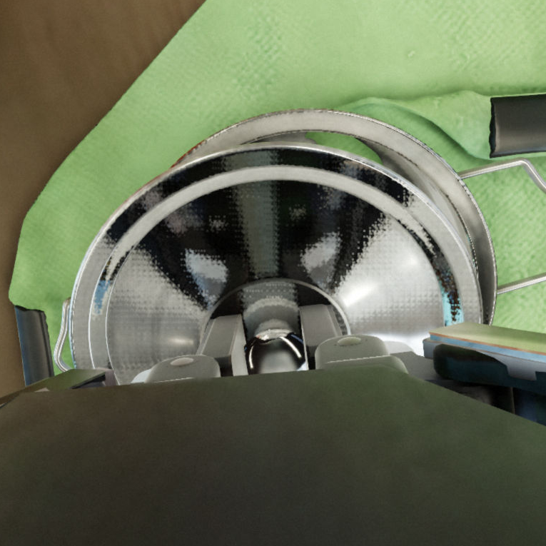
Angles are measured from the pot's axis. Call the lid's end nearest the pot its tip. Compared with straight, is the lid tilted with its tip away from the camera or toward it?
It's tilted with its tip toward the camera.

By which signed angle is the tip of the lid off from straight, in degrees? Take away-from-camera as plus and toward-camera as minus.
-8°

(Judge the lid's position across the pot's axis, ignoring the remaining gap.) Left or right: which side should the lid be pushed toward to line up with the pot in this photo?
right

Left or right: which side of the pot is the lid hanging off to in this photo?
left
